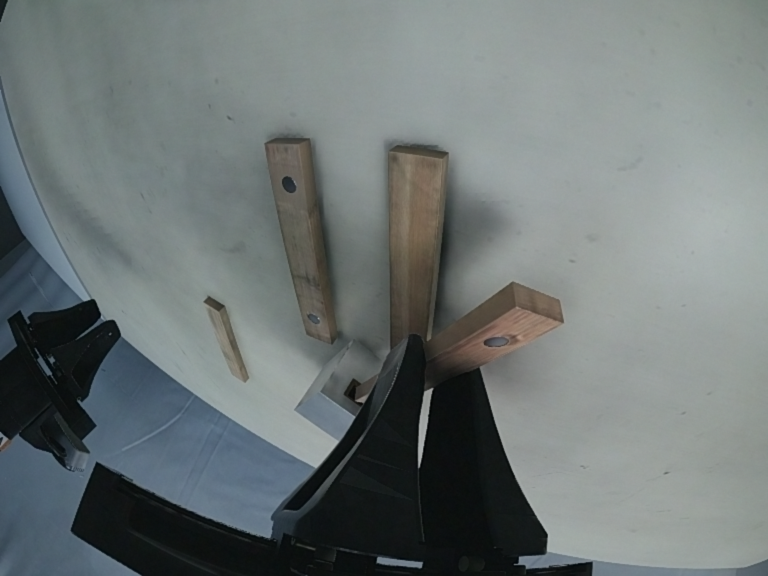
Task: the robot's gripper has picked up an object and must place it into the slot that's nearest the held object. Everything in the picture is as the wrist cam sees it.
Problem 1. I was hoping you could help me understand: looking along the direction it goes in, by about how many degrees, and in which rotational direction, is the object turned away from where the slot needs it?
25° counterclockwise

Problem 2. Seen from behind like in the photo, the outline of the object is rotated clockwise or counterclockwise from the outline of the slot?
counterclockwise

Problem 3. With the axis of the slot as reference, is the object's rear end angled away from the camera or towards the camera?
Towards

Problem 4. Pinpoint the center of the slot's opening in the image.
x=367, y=399

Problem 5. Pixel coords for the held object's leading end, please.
x=372, y=397

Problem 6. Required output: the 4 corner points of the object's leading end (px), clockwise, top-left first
x=355, y=387, x=389, y=393, x=388, y=407, x=354, y=401

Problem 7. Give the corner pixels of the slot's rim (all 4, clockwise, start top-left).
x=355, y=381, x=385, y=403, x=378, y=417, x=347, y=395

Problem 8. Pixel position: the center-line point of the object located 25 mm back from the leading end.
x=393, y=386

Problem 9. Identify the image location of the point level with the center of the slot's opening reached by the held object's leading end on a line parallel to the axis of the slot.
x=367, y=399

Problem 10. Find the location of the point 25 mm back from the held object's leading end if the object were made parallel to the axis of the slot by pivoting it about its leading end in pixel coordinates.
x=397, y=384

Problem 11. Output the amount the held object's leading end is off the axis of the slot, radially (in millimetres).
0.2
